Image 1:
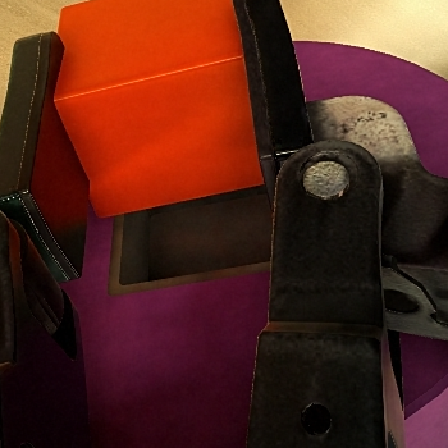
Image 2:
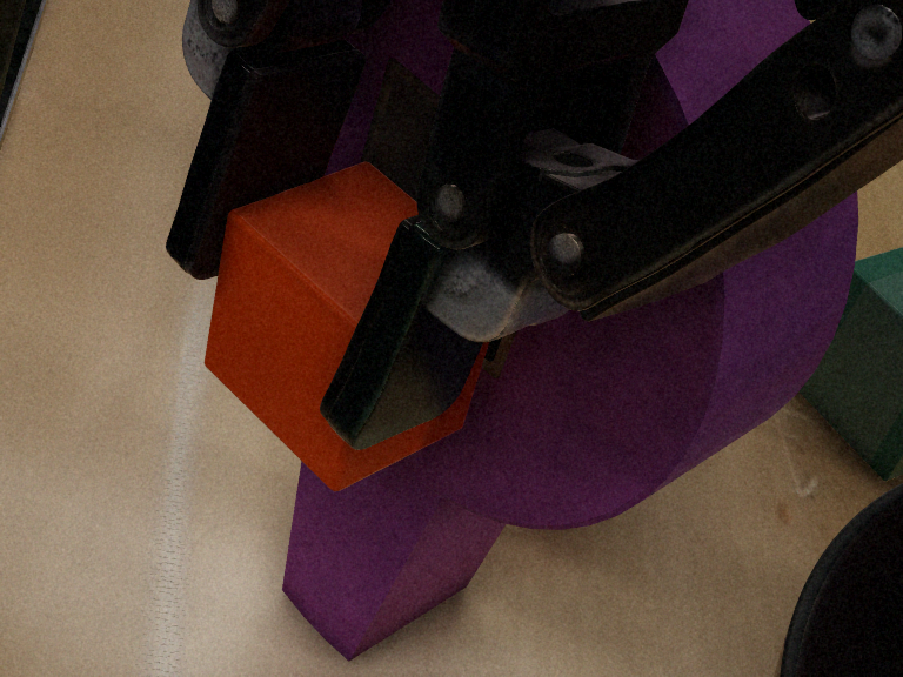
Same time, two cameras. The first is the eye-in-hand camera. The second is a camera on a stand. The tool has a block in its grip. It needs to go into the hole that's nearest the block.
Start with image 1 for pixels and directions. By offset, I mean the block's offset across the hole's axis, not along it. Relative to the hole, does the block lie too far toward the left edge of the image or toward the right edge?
It lies too far toward the left edge.

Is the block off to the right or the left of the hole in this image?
The left

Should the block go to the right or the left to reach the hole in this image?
The right

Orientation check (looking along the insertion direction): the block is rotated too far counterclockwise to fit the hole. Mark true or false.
True

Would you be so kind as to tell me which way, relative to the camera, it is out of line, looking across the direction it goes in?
Away from the camera

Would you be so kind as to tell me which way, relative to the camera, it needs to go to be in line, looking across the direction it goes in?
Toward the camera

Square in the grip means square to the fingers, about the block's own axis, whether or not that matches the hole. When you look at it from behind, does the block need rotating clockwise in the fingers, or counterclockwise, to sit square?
clockwise
